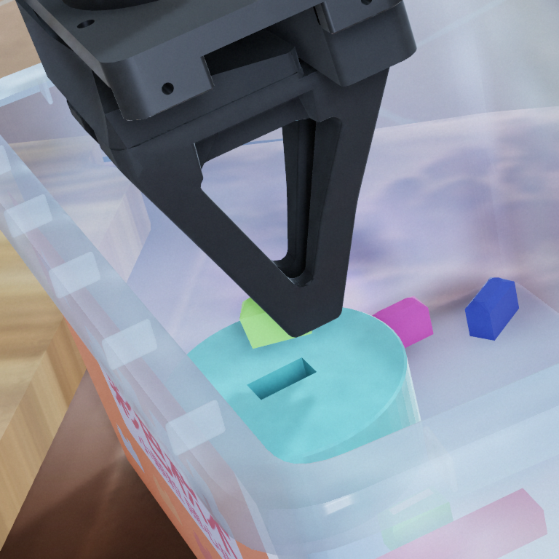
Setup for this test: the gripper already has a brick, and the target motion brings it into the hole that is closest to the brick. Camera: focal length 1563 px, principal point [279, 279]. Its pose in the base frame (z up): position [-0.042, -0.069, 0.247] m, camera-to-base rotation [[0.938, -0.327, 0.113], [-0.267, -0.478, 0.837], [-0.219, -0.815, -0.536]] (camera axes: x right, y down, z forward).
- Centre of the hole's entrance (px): [281, 378]
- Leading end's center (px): [283, 332]
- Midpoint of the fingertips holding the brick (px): [310, 319]
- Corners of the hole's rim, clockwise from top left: [246, 384], [301, 357], [316, 371], [261, 400]
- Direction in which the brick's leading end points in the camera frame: [0.34, 0.80, 0.49]
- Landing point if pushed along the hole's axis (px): [294, 372]

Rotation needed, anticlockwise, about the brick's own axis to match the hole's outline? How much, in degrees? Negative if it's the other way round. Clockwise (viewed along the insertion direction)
32

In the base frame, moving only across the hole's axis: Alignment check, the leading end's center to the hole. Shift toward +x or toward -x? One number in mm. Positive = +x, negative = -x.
-3.7

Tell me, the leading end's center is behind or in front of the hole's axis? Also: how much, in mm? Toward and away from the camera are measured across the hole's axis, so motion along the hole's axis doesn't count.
Behind, 1.0 mm

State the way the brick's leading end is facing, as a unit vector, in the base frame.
[0.12, -0.07, -0.99]

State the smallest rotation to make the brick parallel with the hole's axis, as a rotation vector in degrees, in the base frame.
[4, 7, 0]

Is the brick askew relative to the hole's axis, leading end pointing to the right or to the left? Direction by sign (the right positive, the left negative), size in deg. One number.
7

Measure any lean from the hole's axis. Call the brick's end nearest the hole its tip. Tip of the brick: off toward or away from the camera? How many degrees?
Toward, 3°

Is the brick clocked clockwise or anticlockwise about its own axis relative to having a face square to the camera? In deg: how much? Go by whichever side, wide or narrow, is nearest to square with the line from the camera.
Clockwise, 17°
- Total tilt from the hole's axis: 8°
